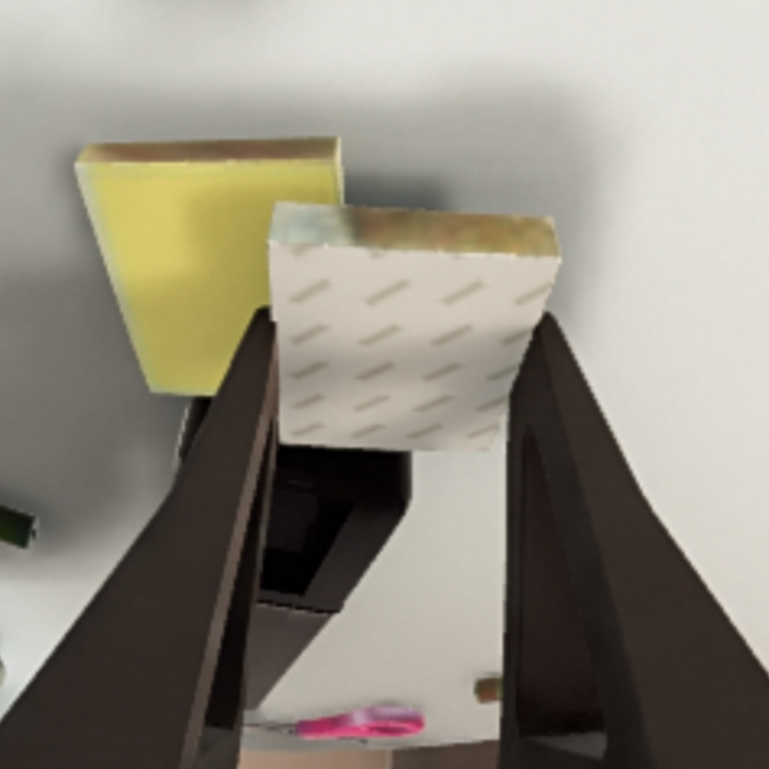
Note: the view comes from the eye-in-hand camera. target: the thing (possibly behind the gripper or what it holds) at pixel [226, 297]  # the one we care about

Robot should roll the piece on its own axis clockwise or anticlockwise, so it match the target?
anticlockwise

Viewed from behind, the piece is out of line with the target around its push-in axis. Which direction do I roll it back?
Counterclockwise

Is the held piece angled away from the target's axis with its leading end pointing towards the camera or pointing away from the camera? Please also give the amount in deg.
Towards, 6.0°

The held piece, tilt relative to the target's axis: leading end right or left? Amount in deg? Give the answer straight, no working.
Left, 1.0°

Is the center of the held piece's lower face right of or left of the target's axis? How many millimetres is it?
Right, 27 mm

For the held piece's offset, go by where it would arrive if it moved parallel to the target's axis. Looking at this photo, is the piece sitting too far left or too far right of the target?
It's sitting too far right.

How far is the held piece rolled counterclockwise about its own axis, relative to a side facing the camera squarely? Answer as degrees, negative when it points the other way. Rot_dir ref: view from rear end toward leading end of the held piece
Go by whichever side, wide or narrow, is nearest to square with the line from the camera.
-5.0

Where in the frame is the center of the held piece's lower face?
(398, 328)

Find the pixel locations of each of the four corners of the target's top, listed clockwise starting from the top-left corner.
(72, 168), (335, 163), (356, 397), (149, 391)

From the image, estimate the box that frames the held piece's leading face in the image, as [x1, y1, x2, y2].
[274, 199, 552, 416]

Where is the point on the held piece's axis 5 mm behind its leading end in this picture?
(398, 355)

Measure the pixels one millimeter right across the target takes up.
6.4

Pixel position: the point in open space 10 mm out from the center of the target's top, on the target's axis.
(214, 344)

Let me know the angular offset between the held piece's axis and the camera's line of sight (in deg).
52.3°

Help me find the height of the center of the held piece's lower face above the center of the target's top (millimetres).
4 mm

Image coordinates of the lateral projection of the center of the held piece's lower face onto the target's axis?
(222, 313)

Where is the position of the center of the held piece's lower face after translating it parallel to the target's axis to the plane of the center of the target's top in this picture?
(398, 311)
